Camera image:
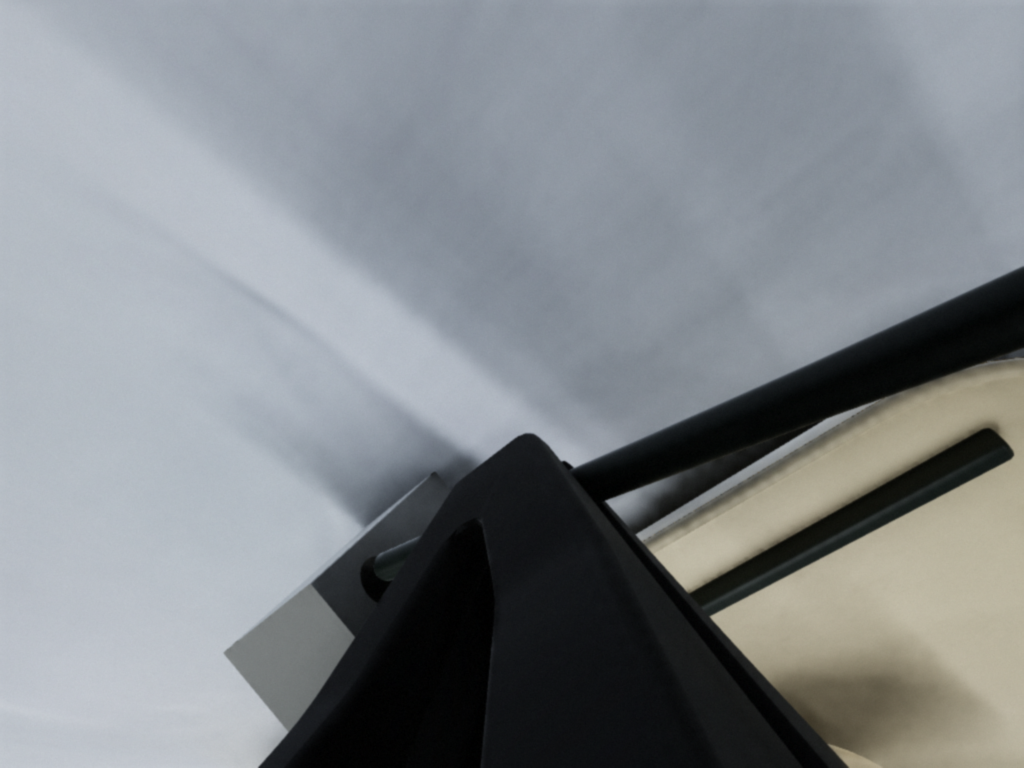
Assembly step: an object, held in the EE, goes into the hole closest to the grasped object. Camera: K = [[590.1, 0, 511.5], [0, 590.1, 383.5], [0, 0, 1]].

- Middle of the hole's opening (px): (382,580)
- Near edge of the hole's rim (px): (365,592)
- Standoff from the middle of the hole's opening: 4.9 mm
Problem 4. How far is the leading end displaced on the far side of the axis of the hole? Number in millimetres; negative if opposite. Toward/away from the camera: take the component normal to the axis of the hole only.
-3.3
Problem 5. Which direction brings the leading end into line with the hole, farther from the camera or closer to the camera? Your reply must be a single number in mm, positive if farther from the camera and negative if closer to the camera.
3.3
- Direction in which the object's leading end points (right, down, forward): [-0.68, 0.41, 0.60]
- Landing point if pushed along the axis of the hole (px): (364,581)
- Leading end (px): (382,567)
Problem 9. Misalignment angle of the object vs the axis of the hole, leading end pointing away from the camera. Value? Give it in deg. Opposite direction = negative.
12
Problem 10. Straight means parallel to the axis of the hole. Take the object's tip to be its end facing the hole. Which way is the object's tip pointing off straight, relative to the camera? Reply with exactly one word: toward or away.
away
